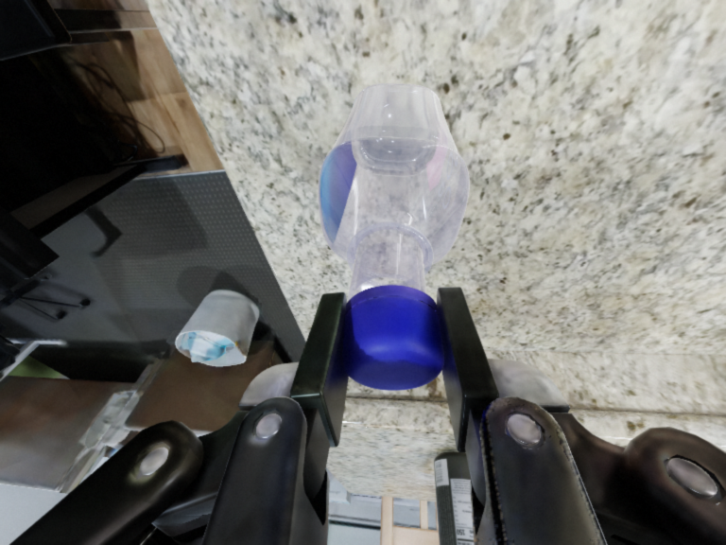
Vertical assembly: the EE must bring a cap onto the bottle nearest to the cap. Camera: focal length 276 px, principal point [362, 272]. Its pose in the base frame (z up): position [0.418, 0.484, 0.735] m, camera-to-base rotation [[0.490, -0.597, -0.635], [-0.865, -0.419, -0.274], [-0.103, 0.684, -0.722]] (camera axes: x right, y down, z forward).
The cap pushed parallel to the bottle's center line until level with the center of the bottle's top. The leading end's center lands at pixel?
[390, 310]

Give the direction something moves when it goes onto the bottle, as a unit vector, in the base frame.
[0.00, 0.00, -1.00]

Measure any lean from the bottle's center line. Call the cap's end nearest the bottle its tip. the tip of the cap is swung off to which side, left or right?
left

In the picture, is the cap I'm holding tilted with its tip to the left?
Yes

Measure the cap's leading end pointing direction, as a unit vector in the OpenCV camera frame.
[0.04, -0.74, 0.67]

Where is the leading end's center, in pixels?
[390, 314]

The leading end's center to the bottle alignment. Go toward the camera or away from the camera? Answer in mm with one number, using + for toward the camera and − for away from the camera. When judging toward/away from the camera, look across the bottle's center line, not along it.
5

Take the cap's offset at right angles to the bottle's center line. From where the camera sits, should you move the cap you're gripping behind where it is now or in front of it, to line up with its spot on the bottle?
In front

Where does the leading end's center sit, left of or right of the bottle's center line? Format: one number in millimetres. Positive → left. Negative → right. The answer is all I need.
-1

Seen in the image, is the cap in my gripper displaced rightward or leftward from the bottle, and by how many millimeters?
Rightward, 1 mm

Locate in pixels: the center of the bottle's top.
[386, 301]

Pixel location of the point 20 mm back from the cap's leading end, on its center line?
[392, 374]

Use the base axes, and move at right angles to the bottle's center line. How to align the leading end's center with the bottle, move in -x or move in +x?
+x

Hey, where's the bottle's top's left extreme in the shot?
[347, 299]

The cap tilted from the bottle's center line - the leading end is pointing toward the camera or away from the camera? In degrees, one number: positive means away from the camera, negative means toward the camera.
-4

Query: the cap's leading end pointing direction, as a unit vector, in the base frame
[0.03, 0.09, -1.00]
